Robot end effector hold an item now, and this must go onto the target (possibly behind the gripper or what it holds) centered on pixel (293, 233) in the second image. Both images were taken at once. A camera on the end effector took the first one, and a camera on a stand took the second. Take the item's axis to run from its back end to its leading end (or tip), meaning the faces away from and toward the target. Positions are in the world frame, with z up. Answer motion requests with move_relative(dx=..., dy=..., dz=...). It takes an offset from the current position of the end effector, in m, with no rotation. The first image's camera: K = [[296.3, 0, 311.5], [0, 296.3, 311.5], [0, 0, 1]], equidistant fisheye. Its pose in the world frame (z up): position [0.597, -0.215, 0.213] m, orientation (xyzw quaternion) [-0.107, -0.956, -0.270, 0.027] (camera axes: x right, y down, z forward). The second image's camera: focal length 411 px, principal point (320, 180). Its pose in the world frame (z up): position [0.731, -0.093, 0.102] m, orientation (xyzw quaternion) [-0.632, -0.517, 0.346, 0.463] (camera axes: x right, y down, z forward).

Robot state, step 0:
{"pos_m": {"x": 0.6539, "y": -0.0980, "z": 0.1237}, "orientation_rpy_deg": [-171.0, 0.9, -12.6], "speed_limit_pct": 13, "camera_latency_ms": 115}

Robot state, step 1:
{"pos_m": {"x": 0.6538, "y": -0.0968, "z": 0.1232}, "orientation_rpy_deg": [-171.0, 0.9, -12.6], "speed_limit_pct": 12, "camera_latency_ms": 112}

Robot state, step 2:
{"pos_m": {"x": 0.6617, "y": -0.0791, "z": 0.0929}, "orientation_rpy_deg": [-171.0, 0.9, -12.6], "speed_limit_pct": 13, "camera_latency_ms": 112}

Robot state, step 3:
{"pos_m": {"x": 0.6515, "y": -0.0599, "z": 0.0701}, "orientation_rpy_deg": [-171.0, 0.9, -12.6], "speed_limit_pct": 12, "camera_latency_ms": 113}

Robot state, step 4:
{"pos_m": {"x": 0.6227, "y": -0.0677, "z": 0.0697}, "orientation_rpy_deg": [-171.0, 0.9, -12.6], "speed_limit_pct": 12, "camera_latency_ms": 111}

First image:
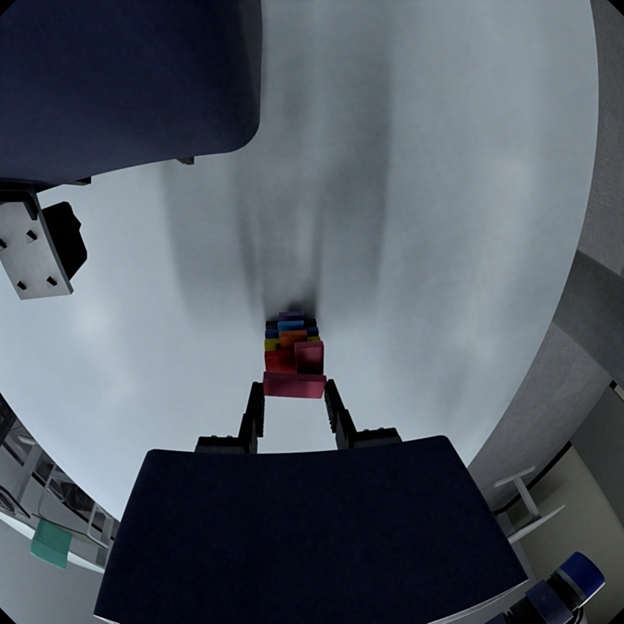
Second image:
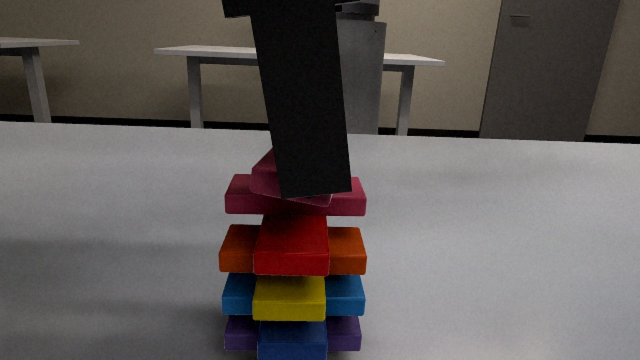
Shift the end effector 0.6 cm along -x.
move_relative(dx=-0.0060, dy=0.0000, dz=0.0000)

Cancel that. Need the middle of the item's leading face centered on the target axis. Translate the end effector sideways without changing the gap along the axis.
move_relative(dx=0.0076, dy=-0.0041, dz=0.0000)

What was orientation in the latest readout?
[-171.0, 0.9, -12.6]
